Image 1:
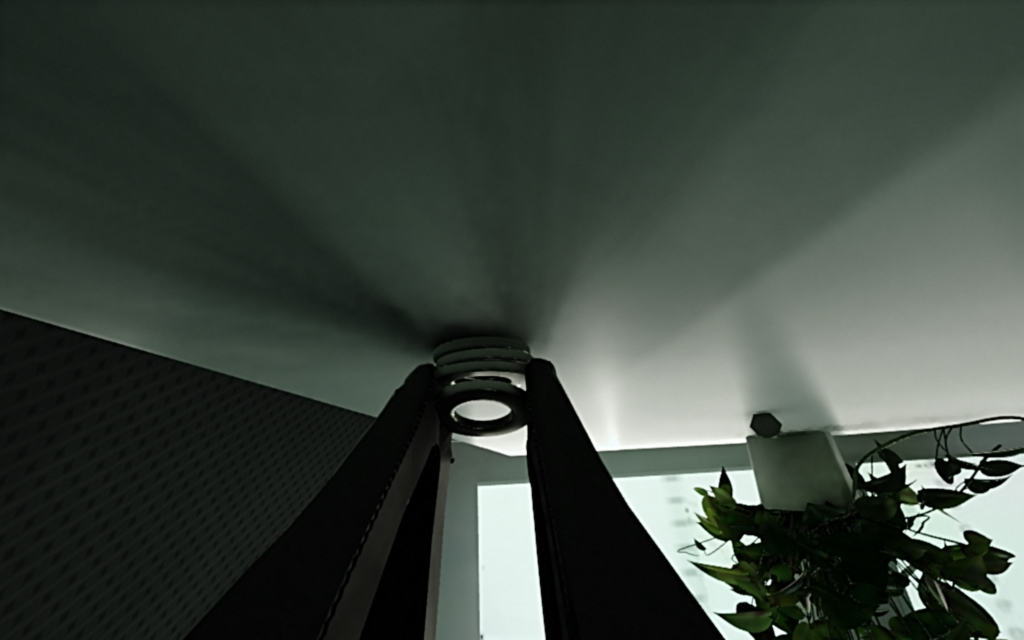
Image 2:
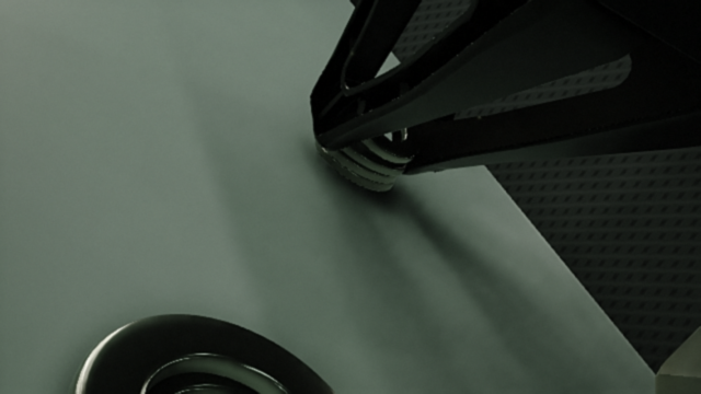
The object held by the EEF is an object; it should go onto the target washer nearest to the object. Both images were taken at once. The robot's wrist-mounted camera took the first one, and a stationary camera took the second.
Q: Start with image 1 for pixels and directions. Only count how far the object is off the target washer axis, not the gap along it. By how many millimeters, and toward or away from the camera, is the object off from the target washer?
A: 0.6 mm toward the camera.
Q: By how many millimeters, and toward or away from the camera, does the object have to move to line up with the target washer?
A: 0.6 mm away from the camera.
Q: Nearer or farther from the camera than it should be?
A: nearer
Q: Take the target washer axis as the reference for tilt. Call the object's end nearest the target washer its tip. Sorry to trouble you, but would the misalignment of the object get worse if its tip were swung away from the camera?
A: Yes
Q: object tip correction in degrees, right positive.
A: -2
